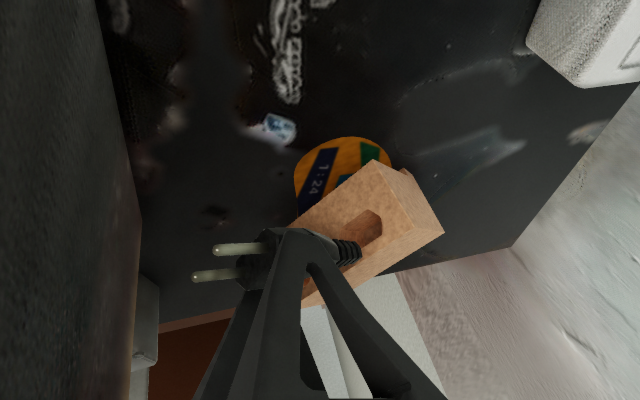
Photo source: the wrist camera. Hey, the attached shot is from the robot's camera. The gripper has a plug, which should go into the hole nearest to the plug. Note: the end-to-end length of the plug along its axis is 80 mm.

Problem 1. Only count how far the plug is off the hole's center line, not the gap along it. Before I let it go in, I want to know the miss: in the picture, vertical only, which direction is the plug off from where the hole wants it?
Down

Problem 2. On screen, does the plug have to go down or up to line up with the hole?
Up

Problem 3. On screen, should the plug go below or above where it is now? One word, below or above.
above

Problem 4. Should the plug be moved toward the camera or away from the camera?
toward the camera

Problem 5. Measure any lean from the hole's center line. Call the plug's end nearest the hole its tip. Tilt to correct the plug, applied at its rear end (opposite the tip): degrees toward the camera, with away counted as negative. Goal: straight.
12.4°

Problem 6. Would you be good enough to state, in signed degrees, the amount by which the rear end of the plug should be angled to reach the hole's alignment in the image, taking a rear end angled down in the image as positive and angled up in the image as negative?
-3.8°
